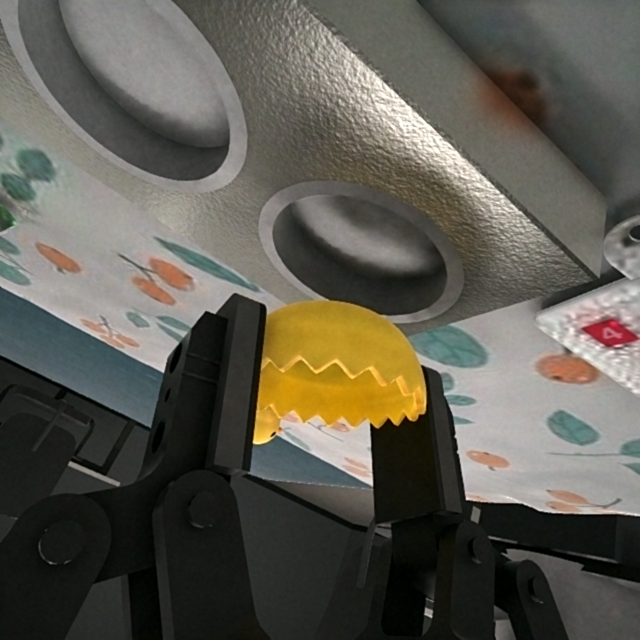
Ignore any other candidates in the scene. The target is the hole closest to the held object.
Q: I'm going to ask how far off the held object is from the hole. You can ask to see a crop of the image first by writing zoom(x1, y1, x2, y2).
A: zoom(180, 110, 560, 490)
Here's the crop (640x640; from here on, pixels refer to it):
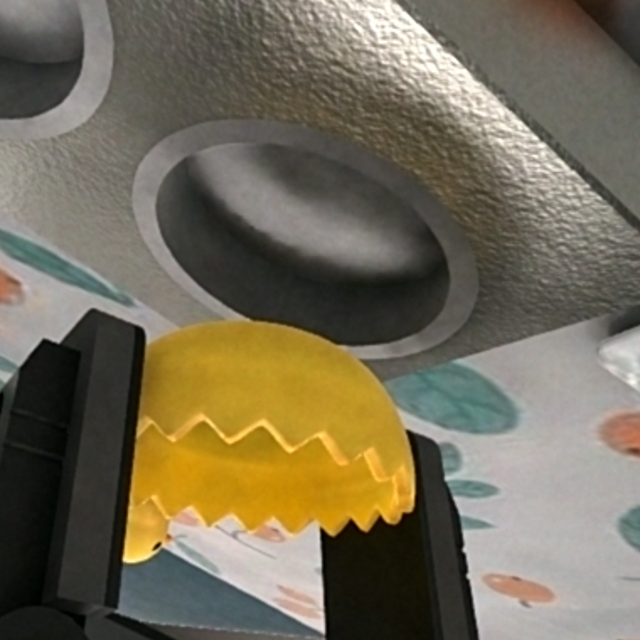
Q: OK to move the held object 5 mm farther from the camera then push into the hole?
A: Not yet. That move goes the wrong way. Tilt the held object's back end 14° left, pivoting on its leading end. Move the held object 5 mm closer to the camera. Then slide it straight in.
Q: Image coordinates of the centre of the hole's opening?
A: (296, 258)
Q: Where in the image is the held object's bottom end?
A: (258, 357)
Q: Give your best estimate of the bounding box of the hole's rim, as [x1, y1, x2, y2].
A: [155, 142, 449, 346]
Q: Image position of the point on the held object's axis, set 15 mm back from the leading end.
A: (247, 451)
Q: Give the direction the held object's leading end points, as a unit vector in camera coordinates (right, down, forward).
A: [0.12, -0.90, 0.43]
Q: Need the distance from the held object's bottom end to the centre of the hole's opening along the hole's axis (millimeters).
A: 16
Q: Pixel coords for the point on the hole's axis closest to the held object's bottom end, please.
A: (262, 340)
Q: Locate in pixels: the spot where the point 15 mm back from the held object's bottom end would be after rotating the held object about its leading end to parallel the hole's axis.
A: (223, 443)
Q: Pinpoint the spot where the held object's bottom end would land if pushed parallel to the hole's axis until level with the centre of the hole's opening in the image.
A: (290, 277)
